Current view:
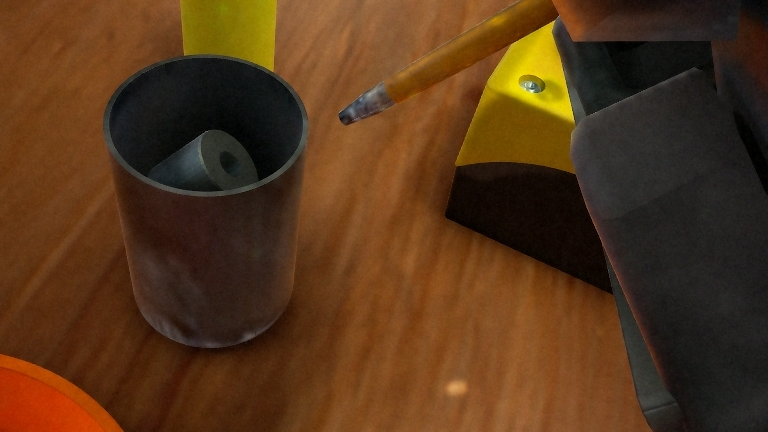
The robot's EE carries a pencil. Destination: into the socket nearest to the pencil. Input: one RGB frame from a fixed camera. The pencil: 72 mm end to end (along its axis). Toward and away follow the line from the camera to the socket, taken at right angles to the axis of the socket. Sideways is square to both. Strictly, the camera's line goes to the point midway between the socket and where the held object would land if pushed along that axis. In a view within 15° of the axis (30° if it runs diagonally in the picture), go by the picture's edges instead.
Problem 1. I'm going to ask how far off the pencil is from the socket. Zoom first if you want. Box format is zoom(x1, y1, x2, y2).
zoom(170, 0, 500, 330)
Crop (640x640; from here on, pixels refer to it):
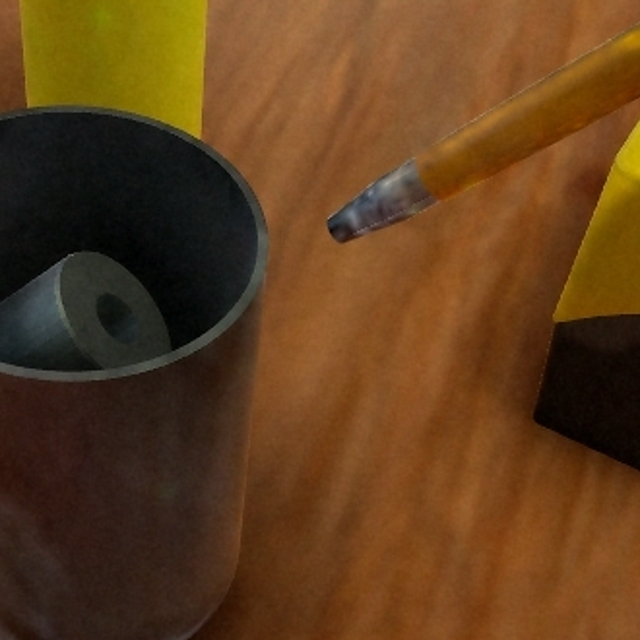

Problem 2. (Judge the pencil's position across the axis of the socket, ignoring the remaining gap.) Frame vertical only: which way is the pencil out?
Toward the bottom

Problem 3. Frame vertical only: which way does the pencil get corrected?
Toward the top

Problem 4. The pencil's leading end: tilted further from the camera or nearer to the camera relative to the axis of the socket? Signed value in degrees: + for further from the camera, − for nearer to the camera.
+3.4

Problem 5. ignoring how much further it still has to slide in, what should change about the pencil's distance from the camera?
make it farther

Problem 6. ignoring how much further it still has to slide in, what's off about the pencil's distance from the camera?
it's too close
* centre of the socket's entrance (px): (117, 318)
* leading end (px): (336, 230)
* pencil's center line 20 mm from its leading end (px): (487, 145)
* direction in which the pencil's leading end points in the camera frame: [-0.80, 0.38, 0.47]
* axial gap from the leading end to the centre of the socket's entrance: 32 mm
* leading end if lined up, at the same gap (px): (324, 184)
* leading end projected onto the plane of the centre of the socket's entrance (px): (125, 363)
